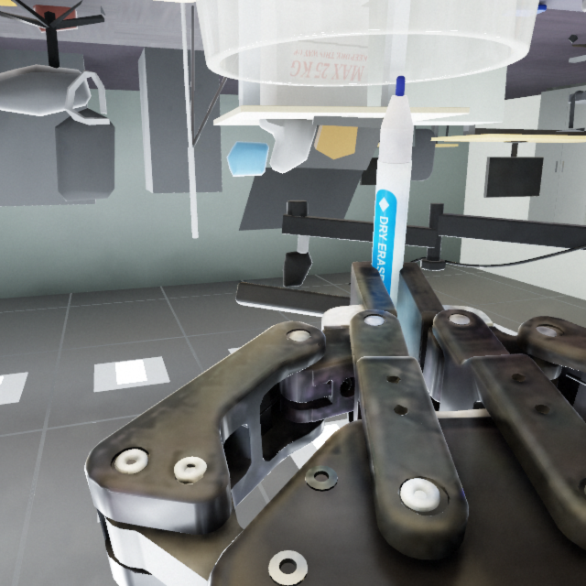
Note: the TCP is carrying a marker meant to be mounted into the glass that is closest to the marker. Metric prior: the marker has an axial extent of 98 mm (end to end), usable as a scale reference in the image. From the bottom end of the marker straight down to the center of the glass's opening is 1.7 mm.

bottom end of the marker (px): (401, 75)
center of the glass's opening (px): (361, 66)
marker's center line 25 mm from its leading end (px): (394, 170)
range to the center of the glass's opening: 14.8 cm
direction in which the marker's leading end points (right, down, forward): [-0.01, -0.90, -0.44]
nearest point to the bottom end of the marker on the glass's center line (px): (361, 73)
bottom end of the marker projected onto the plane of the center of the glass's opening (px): (401, 68)
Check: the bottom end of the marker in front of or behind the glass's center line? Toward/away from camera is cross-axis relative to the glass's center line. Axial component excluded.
behind
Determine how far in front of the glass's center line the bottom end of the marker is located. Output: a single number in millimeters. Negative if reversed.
-5.9
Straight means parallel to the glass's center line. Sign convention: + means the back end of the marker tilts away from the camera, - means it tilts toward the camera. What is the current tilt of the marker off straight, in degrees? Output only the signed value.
+11
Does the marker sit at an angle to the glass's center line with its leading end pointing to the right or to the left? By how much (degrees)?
right, 2°
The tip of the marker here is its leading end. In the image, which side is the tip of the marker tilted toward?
Right
